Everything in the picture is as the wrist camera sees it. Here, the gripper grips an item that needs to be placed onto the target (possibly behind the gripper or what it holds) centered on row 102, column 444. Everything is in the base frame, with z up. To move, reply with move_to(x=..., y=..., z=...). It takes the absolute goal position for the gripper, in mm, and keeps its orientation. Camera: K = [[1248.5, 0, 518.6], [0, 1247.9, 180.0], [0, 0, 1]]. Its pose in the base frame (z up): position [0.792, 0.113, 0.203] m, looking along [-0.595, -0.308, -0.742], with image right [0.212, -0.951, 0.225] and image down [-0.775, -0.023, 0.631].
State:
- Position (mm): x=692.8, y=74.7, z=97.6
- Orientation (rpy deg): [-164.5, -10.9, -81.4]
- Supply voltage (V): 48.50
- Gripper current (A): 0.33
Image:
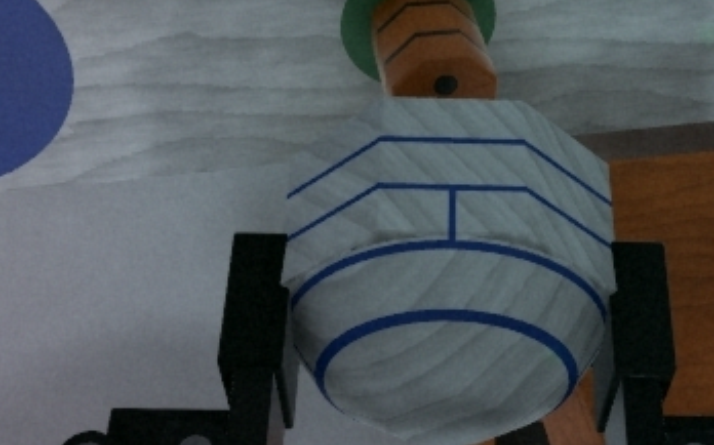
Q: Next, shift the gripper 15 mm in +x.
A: move_to(x=707.8, y=74.7, z=97.6)

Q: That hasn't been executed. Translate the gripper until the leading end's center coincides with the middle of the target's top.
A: move_to(x=691.4, y=70.9, z=75.1)
